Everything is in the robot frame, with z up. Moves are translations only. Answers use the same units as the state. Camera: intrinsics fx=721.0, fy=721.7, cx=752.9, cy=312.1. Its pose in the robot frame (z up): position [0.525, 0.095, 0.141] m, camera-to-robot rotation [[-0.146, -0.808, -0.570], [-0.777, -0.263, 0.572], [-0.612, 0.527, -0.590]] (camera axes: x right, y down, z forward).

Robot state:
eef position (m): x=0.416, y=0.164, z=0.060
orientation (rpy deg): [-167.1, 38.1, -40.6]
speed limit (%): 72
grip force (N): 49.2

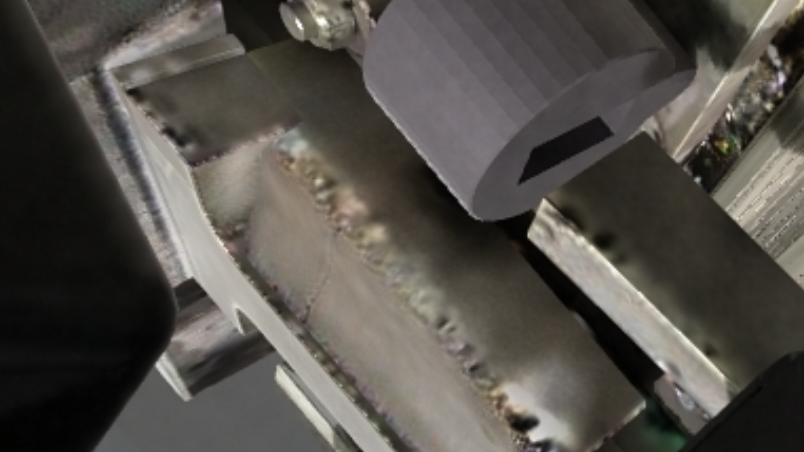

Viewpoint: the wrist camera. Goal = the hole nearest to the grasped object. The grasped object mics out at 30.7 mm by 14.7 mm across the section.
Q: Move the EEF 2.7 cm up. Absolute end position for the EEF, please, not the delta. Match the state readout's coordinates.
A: x=0.416, y=0.164, z=0.087
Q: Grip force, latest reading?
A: 49.2 N
